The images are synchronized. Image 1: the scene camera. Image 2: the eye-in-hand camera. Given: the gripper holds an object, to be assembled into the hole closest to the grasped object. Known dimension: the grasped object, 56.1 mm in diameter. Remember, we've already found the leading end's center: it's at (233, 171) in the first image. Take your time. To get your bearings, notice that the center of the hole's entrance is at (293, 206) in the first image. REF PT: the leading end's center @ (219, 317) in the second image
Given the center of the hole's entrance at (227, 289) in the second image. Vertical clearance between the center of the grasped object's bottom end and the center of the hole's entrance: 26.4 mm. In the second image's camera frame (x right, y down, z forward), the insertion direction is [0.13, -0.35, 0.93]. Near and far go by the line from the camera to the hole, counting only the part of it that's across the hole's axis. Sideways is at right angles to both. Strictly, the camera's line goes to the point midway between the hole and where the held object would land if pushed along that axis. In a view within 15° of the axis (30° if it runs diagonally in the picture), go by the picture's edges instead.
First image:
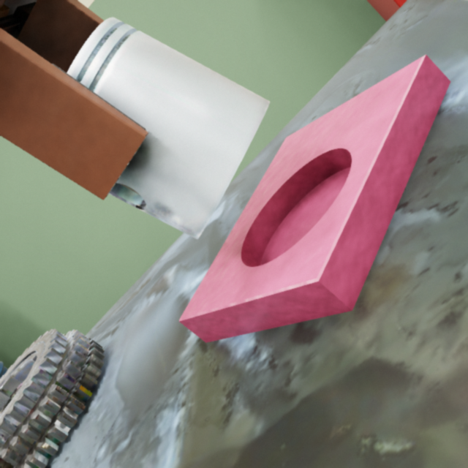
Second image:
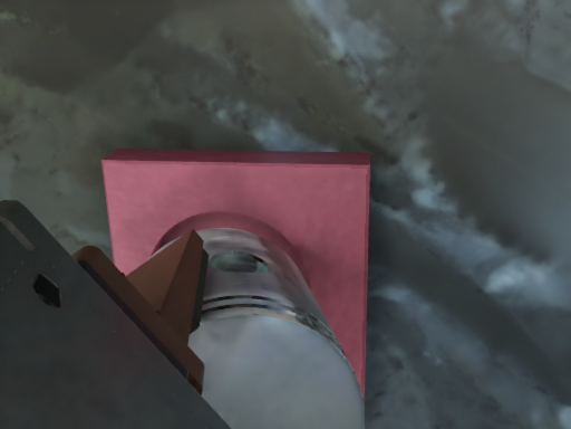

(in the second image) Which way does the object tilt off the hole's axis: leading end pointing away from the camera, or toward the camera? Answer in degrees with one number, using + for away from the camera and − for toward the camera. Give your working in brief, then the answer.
Leading end at (219, 317)
50 mm back along its center line: (235, 404)
If it were straight, that would be at (171, 421)
The difference has a component of 34.3 px toward the camera
At about 3.47 px/mm, that's 34.3 / 3.47 = 9.9 mm
Its back end leans asin(9.9 / 50) = 11° that way, so its leading end points away from the camera
=> 11
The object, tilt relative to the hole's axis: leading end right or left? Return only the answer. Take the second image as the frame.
Left
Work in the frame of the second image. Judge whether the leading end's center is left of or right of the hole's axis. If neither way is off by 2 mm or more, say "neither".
neither
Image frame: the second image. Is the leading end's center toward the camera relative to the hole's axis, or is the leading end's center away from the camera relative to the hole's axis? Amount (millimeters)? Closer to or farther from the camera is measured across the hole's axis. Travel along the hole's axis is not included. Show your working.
The second image: leading end at (219, 317), hole at (227, 289)
The first image: leading end at (233, 171), hole at (293, 206)
Let g be the gap along the axis, d the offset away from the second image's camera, and s the offset to the right in the second image
s ≈ 1.3 mm
In the second image it looks 8.5 mm out along the axis: 0.49 g + 0.87 d = 8.5
In the first image it looks 24.9 mm out along the axis: 0.94 g + 0.07 d + 0.32 s = 24.9
Solving: g = 26.4 mm, d = -5.1 mm
=> Toward, 5.1 mm
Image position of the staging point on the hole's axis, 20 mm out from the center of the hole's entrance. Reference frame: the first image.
(255, 171)
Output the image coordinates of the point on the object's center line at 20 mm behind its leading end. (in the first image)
(184, 145)
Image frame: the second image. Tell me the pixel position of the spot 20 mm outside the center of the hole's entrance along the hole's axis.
(213, 318)
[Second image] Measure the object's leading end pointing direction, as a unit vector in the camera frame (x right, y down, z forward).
[-0.17, -0.27, 0.95]
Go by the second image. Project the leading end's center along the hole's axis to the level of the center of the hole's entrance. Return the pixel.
(236, 278)
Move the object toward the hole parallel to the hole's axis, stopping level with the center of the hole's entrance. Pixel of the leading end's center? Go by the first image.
(284, 216)
